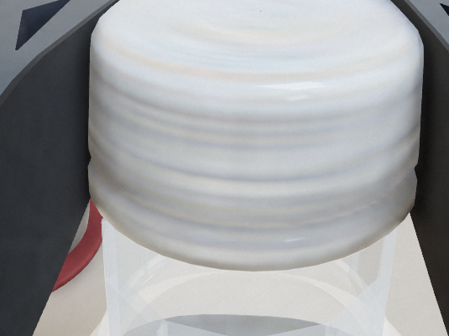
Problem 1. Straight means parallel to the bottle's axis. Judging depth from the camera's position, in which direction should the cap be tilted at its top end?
Toward the camera's position

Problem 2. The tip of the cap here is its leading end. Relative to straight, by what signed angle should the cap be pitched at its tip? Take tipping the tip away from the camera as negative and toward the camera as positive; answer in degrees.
-6°

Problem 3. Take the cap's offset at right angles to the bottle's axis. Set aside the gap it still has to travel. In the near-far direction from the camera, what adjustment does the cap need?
Move it nearer the camera.

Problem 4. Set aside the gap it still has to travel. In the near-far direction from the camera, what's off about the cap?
It's too far from the camera.

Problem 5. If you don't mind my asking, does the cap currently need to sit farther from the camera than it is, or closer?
closer
